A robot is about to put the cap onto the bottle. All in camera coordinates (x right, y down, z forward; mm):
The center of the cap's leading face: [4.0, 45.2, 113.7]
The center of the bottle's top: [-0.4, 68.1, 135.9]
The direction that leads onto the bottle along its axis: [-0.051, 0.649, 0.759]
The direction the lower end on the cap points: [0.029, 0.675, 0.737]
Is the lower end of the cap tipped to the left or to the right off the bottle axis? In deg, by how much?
right, 4.6 deg

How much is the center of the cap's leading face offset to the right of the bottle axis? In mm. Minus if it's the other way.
2.8

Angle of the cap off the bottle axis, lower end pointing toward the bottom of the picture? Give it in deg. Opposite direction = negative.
1.9

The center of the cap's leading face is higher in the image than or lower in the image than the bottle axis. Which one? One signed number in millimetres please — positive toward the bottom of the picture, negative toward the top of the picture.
-2.9
